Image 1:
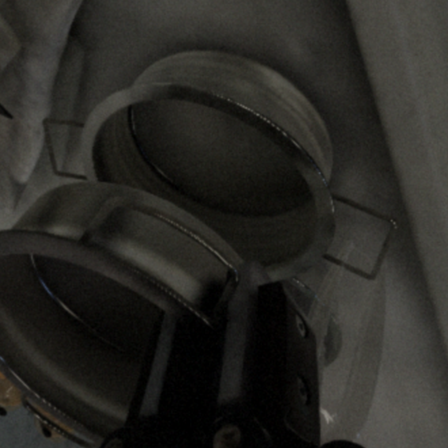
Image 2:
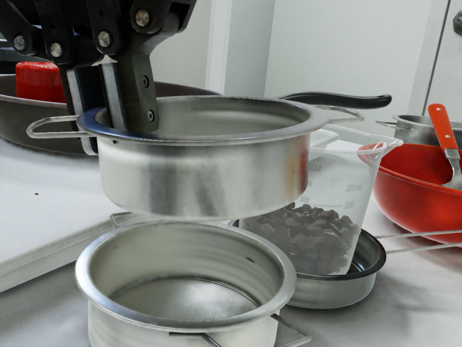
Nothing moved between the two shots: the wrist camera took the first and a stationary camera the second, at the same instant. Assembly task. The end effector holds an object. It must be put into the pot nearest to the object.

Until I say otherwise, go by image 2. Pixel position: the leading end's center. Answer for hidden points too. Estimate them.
(206, 182)
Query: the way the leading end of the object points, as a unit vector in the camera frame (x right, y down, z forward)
[0.00, 0.95, 0.31]
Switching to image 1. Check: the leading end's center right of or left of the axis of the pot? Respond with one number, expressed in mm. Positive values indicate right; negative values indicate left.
-4
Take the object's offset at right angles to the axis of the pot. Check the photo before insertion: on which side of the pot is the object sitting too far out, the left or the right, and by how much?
The left, 4 mm
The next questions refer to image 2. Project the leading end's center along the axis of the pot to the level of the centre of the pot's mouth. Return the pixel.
(199, 264)
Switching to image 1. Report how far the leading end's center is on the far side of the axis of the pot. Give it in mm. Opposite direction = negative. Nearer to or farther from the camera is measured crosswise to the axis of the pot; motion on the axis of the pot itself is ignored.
4
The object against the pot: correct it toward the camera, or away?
toward the camera
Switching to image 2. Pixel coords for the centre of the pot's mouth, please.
(189, 260)
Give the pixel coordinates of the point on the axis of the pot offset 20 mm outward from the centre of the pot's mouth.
(192, 220)
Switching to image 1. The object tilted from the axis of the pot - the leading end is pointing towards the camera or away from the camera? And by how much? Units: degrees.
away, 6 degrees
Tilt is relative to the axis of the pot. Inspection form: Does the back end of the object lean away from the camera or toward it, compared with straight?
The back end leans 6° toward the camera.
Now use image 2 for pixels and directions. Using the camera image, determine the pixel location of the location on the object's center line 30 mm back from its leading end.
(204, 112)
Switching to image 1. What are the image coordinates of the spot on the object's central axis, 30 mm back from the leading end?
(94, 366)
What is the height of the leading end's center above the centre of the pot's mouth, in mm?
39 mm
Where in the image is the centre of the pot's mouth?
(194, 196)
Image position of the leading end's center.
(138, 282)
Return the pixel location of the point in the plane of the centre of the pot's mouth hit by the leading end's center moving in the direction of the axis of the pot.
(182, 197)
